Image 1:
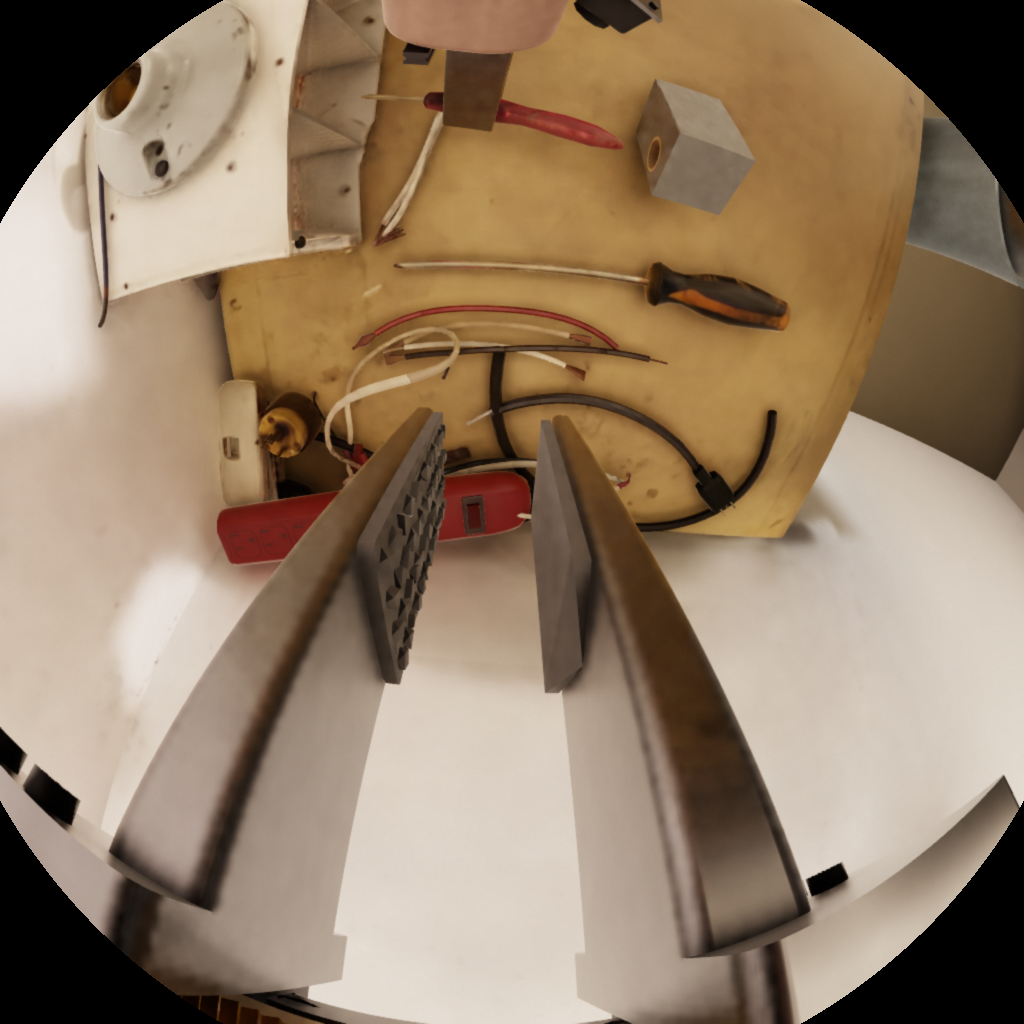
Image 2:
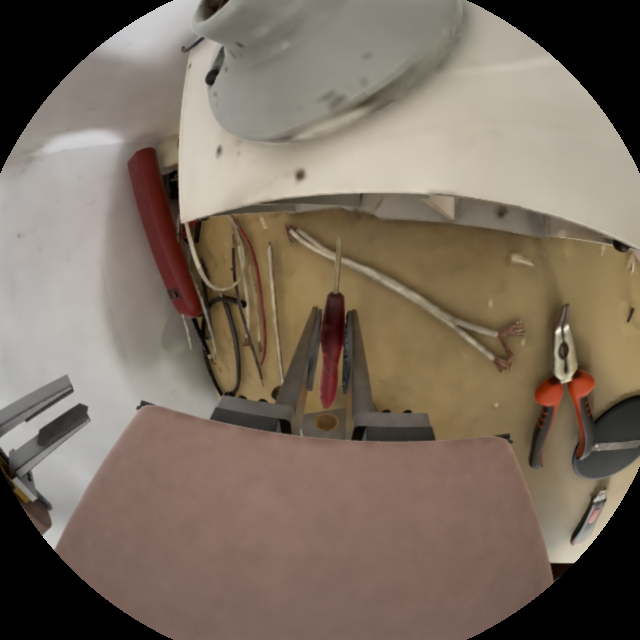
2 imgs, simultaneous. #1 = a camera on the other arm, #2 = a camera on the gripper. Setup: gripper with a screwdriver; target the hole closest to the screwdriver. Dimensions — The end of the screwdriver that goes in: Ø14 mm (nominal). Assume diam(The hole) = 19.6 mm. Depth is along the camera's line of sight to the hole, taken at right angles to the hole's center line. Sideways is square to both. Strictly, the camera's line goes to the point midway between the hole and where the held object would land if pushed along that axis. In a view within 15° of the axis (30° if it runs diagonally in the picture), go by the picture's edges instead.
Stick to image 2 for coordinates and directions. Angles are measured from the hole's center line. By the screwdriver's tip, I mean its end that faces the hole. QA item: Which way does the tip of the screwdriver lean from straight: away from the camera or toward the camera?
The tip leans 9.6° away from the camera.
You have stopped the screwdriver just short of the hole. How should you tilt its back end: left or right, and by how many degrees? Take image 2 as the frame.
Left, 3.5°
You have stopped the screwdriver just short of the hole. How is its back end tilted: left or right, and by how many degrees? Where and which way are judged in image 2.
Right, 3.5°
